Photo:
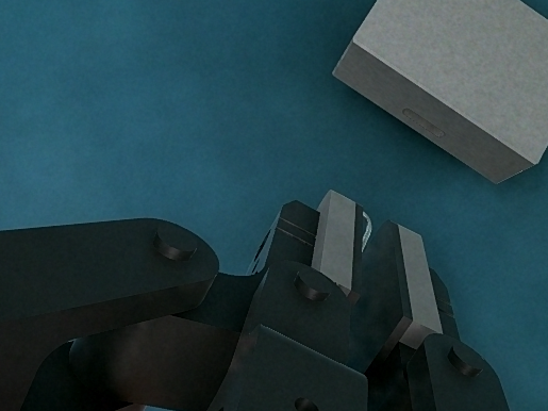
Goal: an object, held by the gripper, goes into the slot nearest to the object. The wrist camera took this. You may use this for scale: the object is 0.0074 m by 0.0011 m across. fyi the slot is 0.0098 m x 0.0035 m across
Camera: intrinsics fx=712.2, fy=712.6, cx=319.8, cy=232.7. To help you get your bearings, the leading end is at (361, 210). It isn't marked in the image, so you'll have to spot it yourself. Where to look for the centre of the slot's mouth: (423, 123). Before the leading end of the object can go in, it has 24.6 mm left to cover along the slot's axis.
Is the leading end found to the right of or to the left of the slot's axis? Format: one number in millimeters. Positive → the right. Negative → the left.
-1.9

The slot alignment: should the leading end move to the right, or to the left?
Right

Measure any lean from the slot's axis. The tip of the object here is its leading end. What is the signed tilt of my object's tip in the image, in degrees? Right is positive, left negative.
-6°

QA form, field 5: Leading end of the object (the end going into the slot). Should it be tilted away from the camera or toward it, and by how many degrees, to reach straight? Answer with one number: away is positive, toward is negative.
-10°

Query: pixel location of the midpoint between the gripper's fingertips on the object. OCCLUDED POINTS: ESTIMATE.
(347, 268)

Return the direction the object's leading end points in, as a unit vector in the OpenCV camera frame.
[0.39, -0.82, 0.42]

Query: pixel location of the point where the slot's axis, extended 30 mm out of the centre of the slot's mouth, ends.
(356, 237)

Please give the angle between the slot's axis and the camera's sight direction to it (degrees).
64

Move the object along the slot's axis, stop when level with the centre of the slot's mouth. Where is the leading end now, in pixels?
(416, 117)
